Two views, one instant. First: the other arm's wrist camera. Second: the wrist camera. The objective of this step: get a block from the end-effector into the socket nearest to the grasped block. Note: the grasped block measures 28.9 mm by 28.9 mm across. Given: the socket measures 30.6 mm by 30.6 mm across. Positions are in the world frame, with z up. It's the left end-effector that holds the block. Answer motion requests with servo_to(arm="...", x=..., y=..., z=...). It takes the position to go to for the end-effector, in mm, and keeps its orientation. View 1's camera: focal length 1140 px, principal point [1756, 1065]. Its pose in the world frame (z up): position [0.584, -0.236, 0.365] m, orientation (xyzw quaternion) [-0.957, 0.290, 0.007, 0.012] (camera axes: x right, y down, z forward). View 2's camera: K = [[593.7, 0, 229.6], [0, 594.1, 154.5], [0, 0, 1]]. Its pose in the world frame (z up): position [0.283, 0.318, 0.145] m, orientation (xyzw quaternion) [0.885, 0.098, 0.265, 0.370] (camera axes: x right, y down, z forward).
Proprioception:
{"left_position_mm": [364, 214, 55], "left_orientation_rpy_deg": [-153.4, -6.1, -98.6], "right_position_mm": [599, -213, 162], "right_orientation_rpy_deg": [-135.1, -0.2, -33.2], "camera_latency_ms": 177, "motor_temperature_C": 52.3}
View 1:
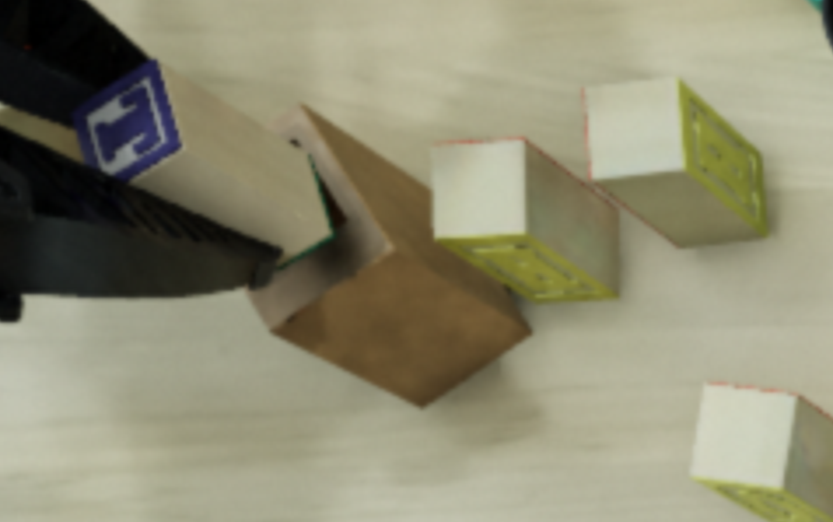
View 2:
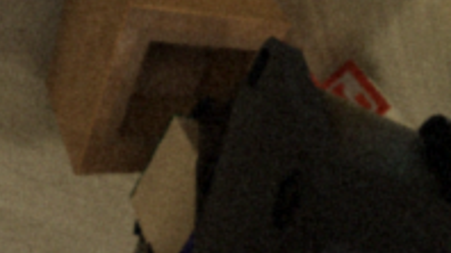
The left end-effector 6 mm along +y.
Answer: servo_to(arm="left", x=364, y=220, z=55)
